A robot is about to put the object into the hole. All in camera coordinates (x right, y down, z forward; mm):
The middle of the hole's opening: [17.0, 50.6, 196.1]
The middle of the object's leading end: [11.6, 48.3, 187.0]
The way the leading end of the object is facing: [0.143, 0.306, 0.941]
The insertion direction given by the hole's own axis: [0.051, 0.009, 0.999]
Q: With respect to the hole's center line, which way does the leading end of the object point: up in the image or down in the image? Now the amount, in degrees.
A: Down, 17.3 degrees

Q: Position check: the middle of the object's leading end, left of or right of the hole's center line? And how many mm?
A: Left, 5 mm

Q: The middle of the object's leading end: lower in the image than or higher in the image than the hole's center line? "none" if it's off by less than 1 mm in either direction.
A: Higher

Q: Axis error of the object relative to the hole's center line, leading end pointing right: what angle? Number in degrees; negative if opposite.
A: 5.5
